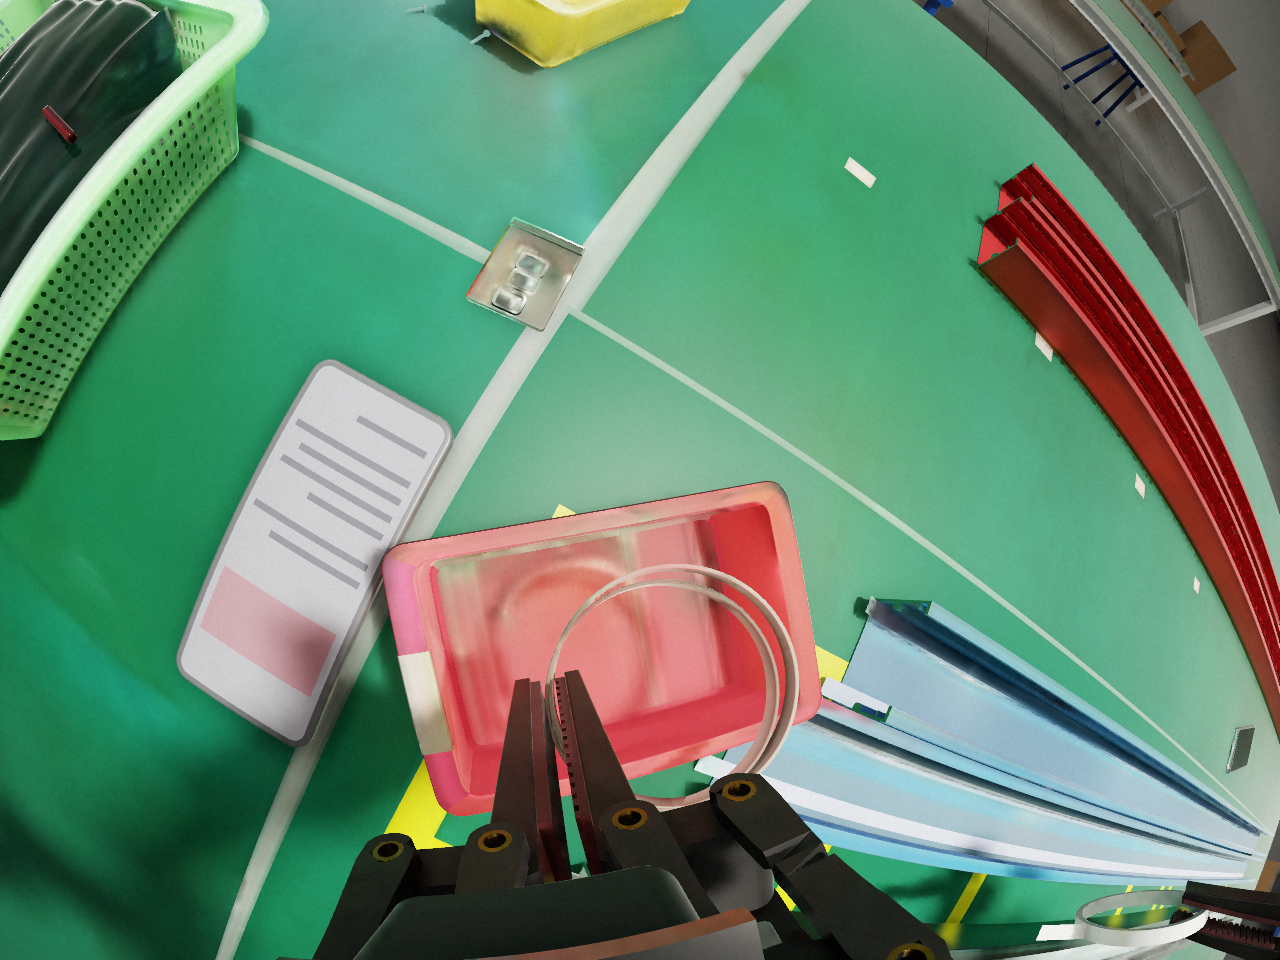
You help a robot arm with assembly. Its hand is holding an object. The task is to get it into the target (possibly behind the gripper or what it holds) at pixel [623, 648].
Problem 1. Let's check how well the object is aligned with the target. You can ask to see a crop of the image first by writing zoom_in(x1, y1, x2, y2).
zoom_in(300, 290, 970, 960)
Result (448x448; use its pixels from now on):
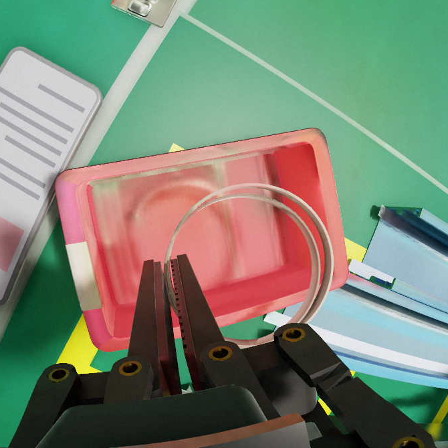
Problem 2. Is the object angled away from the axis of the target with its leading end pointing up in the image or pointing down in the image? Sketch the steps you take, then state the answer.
Leading end at (243, 268)
10 mm back along its center line: (247, 271)
If it were straight, that would be at (250, 273)
The difference has a component of 2.3 px up in the image
At about 2.08 px/mm, that's 2.3 / 2.08 = 1.1 mm
Its back end leans asin(1.1 / 10) = 6° that way, so its leading end points down in the image
=> Down
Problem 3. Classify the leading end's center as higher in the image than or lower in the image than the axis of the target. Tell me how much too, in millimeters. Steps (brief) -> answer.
Leading end at (243, 268), target at (216, 239)
Gap along the axis ≈ 15.7 mm
Pushed straight in, it lands at (234, 262)
Its miss has a component of 23.3 px down in the image
Scale that way ≈ 1.87 px/mm
Offset = 23.3 / 1.87 = 12.5 mm
=> Lower, 12.5 mm
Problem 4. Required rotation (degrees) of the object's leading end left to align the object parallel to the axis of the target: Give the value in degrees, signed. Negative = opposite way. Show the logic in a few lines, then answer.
Leading end at (243, 268)
10 mm back along its center line: (247, 271)
If it were straight, that would be at (250, 273)
The difference has a component of 3.1 px left
At about 2.08 px/mm, that's 3.1 / 2.08 = 1.5 mm
Its back end leans asin(1.5 / 10) = 9° that way, so its leading end points right
=> 9
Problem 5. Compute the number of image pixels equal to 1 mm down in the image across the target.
1.9
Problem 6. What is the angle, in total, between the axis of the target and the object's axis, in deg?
11 degrees
